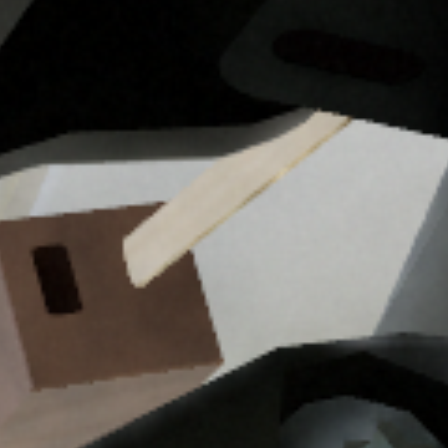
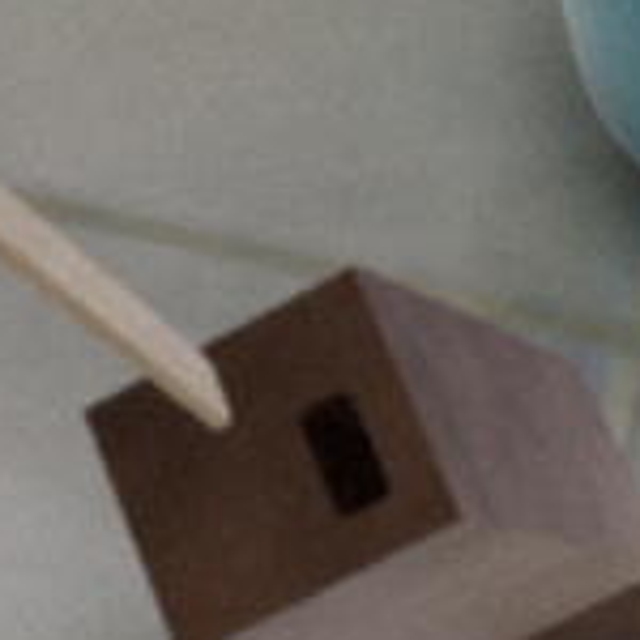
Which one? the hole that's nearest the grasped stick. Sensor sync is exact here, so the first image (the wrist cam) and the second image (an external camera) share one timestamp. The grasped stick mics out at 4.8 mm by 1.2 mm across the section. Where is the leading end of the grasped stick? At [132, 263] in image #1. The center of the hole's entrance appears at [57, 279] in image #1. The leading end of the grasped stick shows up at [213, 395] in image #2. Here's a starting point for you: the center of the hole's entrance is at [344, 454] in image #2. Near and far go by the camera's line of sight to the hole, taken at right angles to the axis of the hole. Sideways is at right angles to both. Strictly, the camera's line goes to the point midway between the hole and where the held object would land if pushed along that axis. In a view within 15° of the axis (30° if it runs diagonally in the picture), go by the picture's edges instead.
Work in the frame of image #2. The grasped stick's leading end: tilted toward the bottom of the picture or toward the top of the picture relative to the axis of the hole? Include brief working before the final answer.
Leading end at [213, 395]
20 mm back along its center line: [79, 286]
If it were straight, that would be at [65, 354]
The difference has a component of 69.2 px toward the top of the picture
At about 19.11 px/mm, that's 69.2 / 19.11 = 3.6 mm
Its back end leans asin(3.6 / 20) = 10° that way, so its leading end points toward the bottom of the picture
Final answer: Down
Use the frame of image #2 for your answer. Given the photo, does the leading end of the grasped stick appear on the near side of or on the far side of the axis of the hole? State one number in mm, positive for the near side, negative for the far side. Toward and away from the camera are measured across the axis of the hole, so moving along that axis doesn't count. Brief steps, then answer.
Image #2: leading end at [213, 395], hole at [344, 454]
Image #1: leading end at [132, 263], hole at [57, 279]
Let g be the gap along the axis, d the offset away from image #2's camera, and s the offset downward in image #2
s ≈ -1.4 mm
In image #2 it looks 8.4 mm out along the axis: 0.36 g + 0.93 d + 0.01 s = 8.4
In image #1 it looks 5.7 mm out along the axis: 0.51 g + 0.17 d + 0.85 s = 5.7
Solving: g = 12.0 mm, d = 4.4 mm
Final answer: -4.4
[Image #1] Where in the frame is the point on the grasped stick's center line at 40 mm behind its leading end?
[271, 149]
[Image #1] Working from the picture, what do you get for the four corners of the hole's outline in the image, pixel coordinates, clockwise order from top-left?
[29, 247], [65, 243], [84, 311], [48, 316]
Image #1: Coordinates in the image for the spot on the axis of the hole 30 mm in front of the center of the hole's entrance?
[166, 149]
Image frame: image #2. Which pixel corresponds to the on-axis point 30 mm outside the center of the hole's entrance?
[146, 403]
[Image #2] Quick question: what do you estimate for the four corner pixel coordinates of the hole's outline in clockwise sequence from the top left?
[295, 414], [347, 387], [393, 494], [340, 521]
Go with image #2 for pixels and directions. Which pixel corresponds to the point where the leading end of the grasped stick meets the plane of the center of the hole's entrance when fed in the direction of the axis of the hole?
[288, 416]
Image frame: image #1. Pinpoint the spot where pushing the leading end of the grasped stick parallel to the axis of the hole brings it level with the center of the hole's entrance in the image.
[89, 312]
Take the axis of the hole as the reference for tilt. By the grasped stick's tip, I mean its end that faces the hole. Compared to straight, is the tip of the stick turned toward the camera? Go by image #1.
No
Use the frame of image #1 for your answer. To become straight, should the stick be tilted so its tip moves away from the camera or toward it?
It should be tilted so its tip moves toward the camera.
